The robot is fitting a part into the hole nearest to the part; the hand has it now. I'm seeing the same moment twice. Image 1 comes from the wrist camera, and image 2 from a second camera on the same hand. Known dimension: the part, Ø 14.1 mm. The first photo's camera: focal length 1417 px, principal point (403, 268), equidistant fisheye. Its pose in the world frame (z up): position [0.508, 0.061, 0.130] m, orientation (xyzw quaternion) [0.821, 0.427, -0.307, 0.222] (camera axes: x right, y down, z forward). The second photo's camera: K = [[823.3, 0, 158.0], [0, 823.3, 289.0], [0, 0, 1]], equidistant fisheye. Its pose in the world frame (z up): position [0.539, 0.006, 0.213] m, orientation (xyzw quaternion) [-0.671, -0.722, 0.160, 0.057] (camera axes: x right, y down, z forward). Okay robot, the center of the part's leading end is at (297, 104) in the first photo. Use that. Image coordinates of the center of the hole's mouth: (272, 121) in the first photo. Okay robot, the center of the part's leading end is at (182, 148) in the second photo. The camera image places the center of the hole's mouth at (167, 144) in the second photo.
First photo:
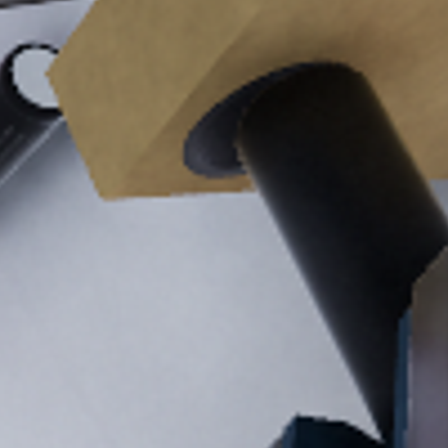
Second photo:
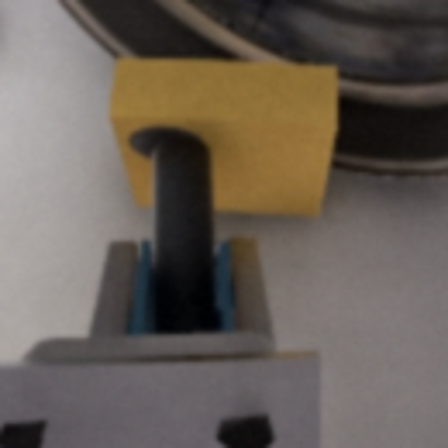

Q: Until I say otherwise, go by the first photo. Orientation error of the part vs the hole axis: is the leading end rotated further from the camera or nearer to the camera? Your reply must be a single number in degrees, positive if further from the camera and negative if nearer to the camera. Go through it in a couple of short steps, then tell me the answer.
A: If it were straight, the part would be seen about 64° from end-on
It's seen about 54° from end-on
Its rear end leans 64 - 54 = 10° nearer to the camera, so its leading end points further from the camera
Answer: +10
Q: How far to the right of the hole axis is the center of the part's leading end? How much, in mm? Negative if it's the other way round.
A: +2.9
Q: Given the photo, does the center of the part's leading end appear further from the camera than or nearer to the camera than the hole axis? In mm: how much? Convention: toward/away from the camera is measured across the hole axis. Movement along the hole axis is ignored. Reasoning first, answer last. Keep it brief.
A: The first photo: leading end at (297, 104), hole at (272, 121)
The second photo: leading end at (182, 148), hole at (167, 144)
Let g be the gap along the axis, d the offset away from the first photo's camera, and s the offset to the right in the first photo
s ≈ 2.9 mm
In the first photo it looks -0.4 mm out along the axis: 0.9 g + 0.44 d - 0.01 s = -0.4
In the second photo it looks 3.5 mm across the axis (right is positive): -0.55 d + 0.84 s = 3.5
Solving: g = 0.5 mm, d = -1.9 mm
Answer: nearer, 1.9 mm
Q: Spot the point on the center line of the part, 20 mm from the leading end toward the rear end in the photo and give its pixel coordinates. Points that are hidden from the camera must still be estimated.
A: (385, 267)
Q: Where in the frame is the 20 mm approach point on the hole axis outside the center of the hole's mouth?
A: (362, 296)
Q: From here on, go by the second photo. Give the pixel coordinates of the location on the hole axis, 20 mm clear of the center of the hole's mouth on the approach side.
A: (159, 221)
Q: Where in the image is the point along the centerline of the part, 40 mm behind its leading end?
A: (185, 301)
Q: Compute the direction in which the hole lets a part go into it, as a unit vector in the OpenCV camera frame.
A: [0.09, -0.95, 0.30]
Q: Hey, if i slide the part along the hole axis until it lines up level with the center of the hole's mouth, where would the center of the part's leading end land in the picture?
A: (182, 146)
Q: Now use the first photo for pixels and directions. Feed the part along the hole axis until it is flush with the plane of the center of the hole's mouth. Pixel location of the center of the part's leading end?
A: (294, 99)
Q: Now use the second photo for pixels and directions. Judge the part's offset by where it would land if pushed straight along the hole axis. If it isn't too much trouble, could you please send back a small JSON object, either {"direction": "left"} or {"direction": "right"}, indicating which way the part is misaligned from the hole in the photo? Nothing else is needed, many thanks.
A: {"direction": "right"}
